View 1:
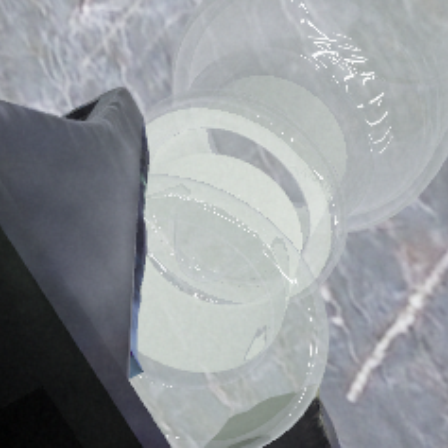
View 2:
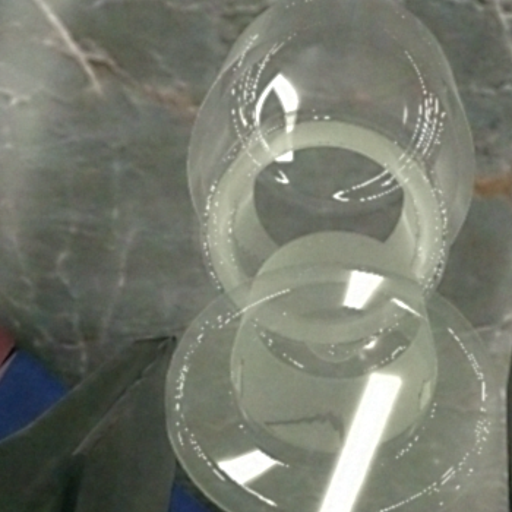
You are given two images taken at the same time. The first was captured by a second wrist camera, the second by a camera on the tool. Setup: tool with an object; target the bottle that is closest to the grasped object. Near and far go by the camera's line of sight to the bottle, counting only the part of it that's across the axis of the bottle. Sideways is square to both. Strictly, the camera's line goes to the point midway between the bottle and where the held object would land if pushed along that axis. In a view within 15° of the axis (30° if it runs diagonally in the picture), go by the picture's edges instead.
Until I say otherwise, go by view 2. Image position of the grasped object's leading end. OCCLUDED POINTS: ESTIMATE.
(336,307)
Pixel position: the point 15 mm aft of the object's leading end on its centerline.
(333,375)
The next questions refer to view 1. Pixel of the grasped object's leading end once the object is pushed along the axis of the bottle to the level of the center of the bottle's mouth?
(251,187)
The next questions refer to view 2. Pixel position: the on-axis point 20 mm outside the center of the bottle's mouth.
(320,288)
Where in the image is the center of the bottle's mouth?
(325,235)
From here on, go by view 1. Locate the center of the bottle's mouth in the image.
(223,208)
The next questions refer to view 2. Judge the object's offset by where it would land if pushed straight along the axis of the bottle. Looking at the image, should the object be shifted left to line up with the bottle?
Yes
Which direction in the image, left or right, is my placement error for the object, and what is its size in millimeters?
Right, 2 mm
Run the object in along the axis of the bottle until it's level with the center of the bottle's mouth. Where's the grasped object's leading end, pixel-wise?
(338,277)
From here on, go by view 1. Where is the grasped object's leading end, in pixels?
(217,231)
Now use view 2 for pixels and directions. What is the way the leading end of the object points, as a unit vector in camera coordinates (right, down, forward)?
[0.01, -0.49, 0.87]
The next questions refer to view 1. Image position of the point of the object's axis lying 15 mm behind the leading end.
(184,291)
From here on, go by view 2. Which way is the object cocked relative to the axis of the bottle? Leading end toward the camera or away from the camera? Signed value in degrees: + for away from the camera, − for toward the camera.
-10
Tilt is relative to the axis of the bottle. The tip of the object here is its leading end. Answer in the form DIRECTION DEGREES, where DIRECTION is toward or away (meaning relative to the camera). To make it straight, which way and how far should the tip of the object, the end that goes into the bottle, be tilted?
away 10
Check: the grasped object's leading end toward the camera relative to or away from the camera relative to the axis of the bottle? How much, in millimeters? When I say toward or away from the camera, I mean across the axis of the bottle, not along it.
6 mm away
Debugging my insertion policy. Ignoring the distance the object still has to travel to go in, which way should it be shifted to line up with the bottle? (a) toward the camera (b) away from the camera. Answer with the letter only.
a
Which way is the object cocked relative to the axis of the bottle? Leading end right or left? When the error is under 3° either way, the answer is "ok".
ok
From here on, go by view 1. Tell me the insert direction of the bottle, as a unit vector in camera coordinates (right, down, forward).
[0.41, -0.46, 0.78]
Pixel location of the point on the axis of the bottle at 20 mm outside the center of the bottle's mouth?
(160,290)
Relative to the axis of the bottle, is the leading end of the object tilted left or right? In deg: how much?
5° left
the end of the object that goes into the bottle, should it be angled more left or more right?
right
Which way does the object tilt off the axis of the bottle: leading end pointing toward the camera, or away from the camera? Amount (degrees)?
9° away
